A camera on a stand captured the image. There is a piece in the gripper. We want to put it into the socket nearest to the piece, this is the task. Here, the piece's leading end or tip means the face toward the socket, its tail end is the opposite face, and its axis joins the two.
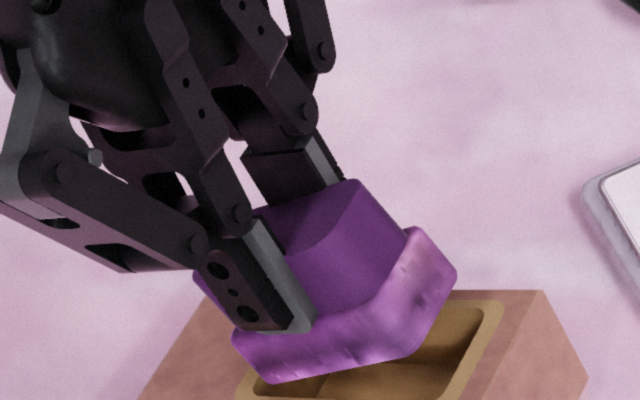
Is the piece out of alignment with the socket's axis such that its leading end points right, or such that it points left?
right
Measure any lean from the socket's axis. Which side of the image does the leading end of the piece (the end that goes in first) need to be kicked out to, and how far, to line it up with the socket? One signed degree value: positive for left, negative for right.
10°
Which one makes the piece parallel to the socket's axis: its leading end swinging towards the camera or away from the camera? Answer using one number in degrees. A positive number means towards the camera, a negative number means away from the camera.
-10
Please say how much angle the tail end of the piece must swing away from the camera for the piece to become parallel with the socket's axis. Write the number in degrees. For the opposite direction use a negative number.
-10
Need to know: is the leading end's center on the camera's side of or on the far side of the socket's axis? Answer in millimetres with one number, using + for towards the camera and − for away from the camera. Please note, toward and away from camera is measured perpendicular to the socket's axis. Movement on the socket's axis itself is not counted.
+3
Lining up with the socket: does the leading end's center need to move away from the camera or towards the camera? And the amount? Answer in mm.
3 mm away
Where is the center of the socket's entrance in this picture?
(366, 352)
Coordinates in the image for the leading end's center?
(362, 331)
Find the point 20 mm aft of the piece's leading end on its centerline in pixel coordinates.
(318, 282)
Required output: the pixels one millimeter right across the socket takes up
3.5
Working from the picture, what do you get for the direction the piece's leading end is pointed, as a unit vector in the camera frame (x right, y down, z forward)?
[0.62, 0.70, 0.36]
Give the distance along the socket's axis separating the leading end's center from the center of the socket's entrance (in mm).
9
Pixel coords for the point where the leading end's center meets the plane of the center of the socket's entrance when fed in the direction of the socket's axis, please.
(375, 353)
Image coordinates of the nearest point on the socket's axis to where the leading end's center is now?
(352, 330)
